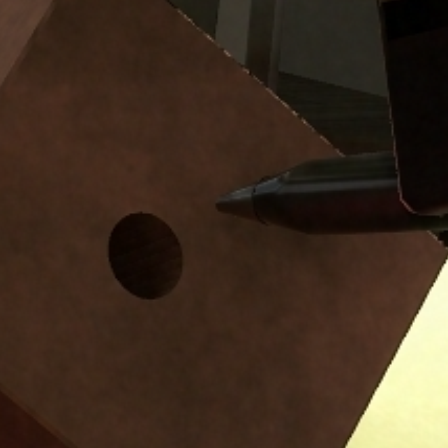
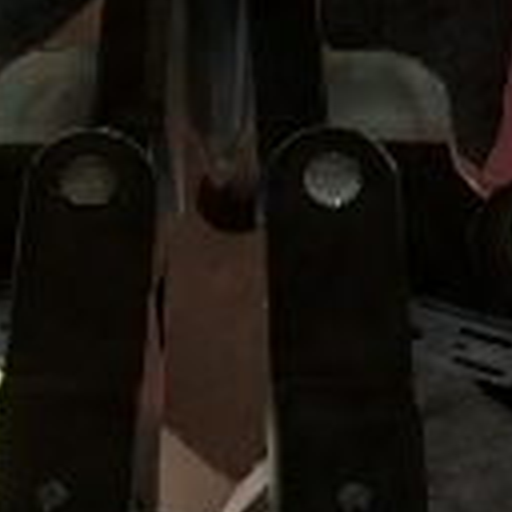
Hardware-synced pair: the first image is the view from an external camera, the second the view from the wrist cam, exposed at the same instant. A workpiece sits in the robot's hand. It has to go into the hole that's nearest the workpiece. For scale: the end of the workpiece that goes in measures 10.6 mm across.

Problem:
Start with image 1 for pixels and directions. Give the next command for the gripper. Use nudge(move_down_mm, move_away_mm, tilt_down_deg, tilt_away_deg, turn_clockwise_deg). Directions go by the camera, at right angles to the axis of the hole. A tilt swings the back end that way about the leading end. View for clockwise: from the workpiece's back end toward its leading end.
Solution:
nudge(2.7, -4.3, -11, -3, 0)
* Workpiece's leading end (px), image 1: (221, 204)
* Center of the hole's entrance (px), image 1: (145, 255)
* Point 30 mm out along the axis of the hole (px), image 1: (269, 207)
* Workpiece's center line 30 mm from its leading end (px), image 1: (371, 193)
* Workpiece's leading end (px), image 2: (221, 181)
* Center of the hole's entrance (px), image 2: (235, 197)
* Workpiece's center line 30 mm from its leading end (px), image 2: (218, 50)
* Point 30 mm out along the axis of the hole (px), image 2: (257, 111)
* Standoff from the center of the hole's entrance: 14.5 mm
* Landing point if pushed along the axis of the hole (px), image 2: (212, 219)
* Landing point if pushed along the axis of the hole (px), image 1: (162, 228)
